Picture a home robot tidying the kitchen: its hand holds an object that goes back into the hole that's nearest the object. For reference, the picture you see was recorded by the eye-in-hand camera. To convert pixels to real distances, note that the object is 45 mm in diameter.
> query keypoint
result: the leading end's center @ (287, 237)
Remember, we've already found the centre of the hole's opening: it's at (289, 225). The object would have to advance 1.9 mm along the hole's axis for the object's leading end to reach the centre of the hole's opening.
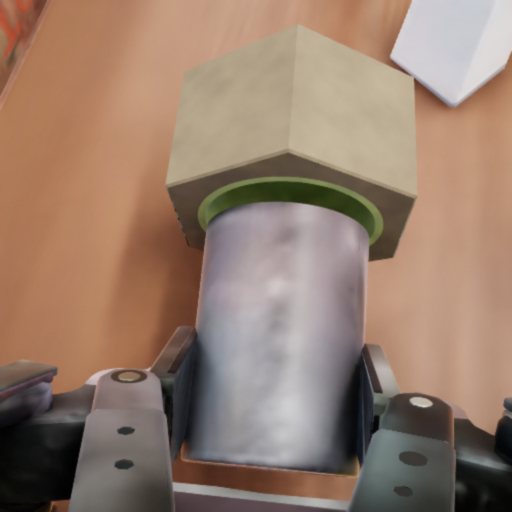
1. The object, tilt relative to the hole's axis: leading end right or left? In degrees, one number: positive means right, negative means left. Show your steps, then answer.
Leading end at (287, 237)
50 mm back along its center line: (272, 422)
If it were straight, that would be at (274, 420)
The difference has a component of 2.0 px left
At about 4.06 px/mm, that's 2.0 / 4.06 = 0.5 mm
Its rear end leans asin(0.5 / 50) = 1° that way, so its leading end points right
Answer: 1

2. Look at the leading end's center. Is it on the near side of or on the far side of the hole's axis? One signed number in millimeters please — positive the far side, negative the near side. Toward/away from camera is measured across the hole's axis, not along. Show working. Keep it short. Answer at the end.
Leading end at (287, 237), hole at (289, 225)
Gap along the axis ≈ 1.9 mm
Pushed straight in, it lands at (287, 231)
Its miss has a component of 5.5 px to the far side
Scale that way ≈ 1.63 px/mm
Offset = 5.5 / 1.63 = 3.4 mm
Answer: 3.4

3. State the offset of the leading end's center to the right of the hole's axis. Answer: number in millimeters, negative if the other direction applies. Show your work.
Leading end at (287, 237), hole at (289, 225)
Gap along the axis ≈ 1.9 mm
Pushed straight in, it lands at (287, 231)
Its miss has a component of 1.4 px left
Scale that way ≈ 3.61 px/mm
Offset = 1.4 / 3.61 = 0.4 mm
Answer: -0.4

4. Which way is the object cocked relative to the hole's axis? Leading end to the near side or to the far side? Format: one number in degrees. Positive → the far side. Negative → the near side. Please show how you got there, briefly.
Leading end at (287, 237)
50 mm back along its center line: (272, 422)
If it were straight, that would be at (274, 420)
The difference has a component of 1.8 px to the far side
At about 0.62 px/mm, that's 1.8 / 0.62 = 2.9 mm
Its rear end leans asin(2.9 / 50) = 3° that way, so its leading end points to the near side
Answer: -3

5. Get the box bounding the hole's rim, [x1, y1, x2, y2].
[205, 181, 374, 259]

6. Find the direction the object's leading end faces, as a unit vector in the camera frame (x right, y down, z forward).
[0.09, -0.93, 0.35]

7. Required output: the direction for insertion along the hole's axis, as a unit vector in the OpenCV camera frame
[0.08, -0.91, 0.41]

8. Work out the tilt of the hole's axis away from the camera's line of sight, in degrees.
63 deg

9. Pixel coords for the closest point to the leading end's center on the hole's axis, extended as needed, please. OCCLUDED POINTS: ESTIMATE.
(288, 231)
